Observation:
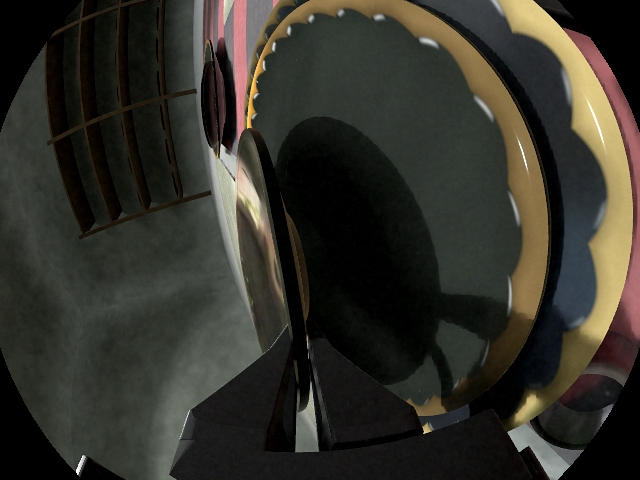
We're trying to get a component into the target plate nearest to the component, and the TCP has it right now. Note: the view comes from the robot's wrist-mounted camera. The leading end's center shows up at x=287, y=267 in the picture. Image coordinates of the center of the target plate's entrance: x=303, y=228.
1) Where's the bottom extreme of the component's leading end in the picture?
x=297, y=325
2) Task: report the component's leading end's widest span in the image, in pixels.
120 px
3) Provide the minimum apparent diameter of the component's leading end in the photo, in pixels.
32 px
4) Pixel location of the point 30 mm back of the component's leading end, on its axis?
x=251, y=273
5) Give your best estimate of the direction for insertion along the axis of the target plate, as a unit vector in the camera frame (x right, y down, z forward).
[0.86, -0.28, 0.42]
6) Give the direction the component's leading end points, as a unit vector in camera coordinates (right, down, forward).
[0.91, -0.13, 0.40]
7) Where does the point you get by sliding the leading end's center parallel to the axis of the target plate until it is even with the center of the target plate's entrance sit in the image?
x=302, y=262
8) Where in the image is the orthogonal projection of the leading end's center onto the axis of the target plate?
x=286, y=233
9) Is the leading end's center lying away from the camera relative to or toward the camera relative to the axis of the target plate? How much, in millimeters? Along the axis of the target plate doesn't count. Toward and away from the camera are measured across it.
away, 27.0 mm
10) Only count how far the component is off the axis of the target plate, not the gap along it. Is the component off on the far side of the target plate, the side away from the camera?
Yes
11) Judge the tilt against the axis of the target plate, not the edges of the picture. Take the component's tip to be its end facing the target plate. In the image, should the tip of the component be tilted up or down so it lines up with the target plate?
up
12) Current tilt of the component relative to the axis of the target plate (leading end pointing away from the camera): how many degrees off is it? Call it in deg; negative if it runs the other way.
-0.9
